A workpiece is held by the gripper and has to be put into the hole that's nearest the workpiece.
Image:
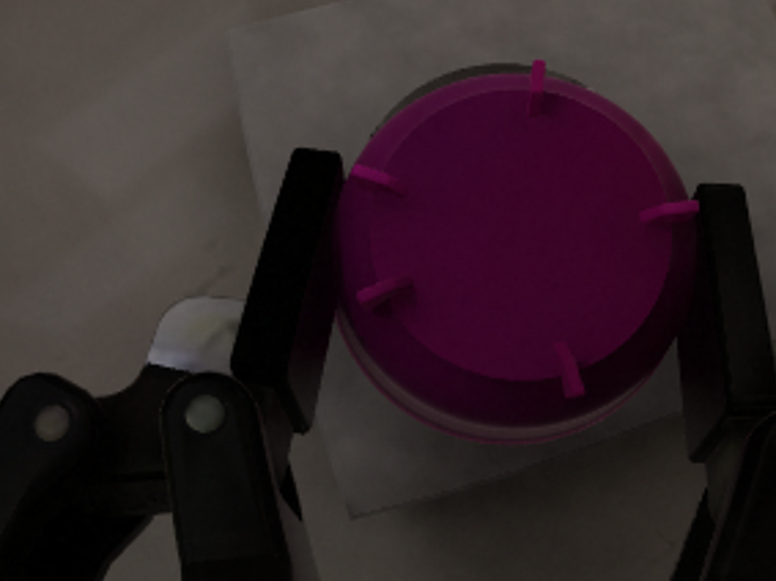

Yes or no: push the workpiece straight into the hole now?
No. Move the workpiece 0.0016 m right and 0.0149 m up in the image. Then guide it straight in.
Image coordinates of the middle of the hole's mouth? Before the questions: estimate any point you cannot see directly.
(508, 210)
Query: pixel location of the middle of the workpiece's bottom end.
(508, 267)
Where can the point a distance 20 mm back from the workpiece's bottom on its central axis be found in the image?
(516, 245)
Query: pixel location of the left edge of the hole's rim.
(349, 201)
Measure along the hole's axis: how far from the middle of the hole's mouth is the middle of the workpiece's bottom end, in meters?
Unclear when looking along the axis: about 0.0090 to 0.0260 m. A look from the side would help.
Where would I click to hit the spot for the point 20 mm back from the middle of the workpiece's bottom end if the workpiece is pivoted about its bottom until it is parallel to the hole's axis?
(518, 249)
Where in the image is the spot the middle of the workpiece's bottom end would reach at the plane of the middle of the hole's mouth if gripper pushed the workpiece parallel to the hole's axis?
(499, 283)
